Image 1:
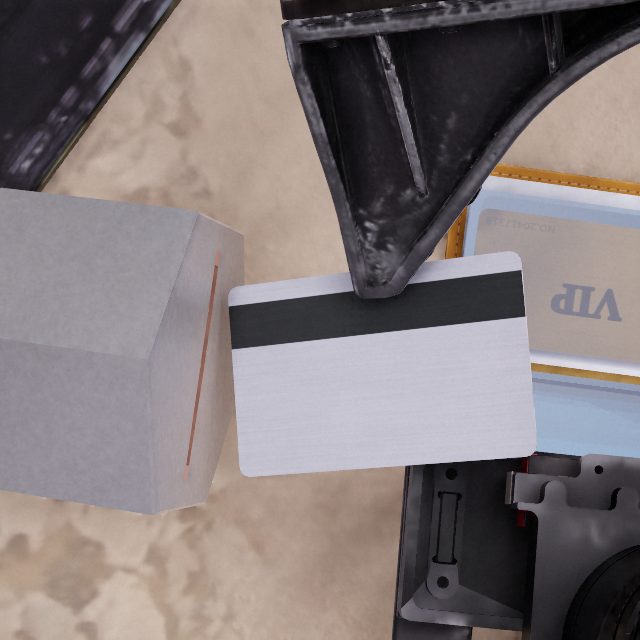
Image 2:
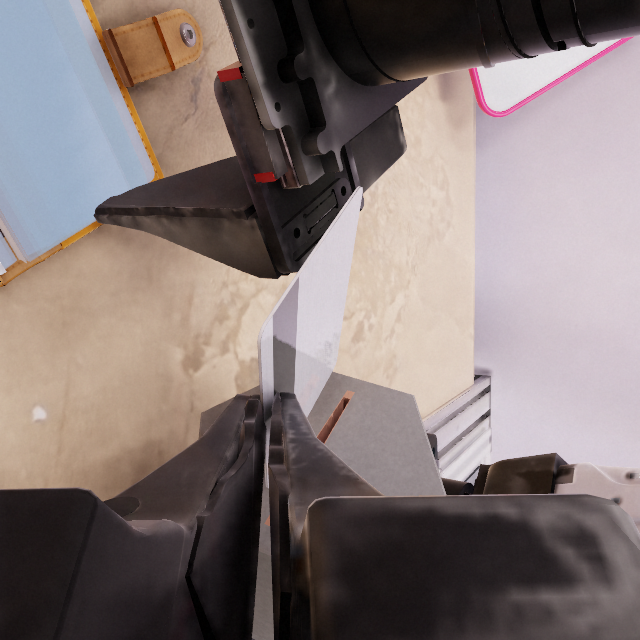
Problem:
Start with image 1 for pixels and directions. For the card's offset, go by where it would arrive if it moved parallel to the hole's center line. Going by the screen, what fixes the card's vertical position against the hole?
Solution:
Bring it higher

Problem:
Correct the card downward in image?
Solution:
No

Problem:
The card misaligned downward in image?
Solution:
Yes

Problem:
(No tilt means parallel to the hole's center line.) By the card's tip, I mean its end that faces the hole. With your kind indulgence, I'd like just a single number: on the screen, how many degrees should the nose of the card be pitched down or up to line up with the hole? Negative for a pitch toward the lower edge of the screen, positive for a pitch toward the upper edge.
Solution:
+13°

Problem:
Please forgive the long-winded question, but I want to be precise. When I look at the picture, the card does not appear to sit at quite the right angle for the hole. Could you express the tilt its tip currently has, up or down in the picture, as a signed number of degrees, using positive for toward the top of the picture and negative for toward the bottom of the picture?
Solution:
-13°

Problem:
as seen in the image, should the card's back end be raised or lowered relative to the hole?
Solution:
it should be lowered.

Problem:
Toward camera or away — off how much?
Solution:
5.5 mm away from the camera.

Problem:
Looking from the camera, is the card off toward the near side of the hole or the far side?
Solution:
Far side

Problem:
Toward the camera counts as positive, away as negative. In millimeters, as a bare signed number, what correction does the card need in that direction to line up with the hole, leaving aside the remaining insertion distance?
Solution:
5.5

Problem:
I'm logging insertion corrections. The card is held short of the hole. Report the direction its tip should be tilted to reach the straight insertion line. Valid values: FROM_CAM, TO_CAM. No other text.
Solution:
TO_CAM

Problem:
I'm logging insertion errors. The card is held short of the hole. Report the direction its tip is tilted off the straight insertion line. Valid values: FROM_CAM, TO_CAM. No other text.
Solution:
FROM_CAM

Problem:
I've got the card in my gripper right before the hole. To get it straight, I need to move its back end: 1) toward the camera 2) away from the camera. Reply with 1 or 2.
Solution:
2
